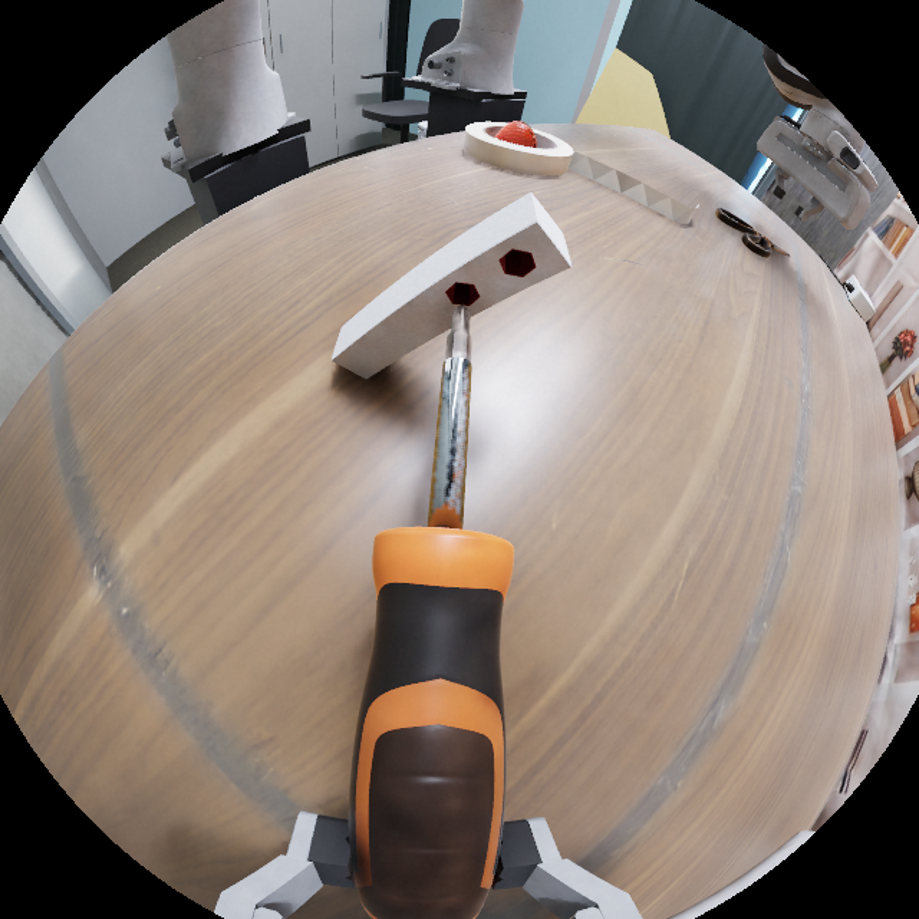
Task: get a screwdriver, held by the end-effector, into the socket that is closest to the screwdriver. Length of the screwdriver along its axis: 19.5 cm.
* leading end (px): (462, 306)
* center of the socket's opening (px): (462, 294)
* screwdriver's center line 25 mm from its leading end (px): (457, 366)
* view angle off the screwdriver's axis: 44 degrees
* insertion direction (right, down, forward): [0.06, -0.93, 0.37]
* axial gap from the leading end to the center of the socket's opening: 3.7 mm
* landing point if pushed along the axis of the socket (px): (462, 299)
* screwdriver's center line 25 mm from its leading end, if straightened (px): (457, 366)
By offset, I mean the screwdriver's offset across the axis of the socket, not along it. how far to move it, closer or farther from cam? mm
closer, 2.1 mm
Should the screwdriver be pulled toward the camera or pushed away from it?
pulled
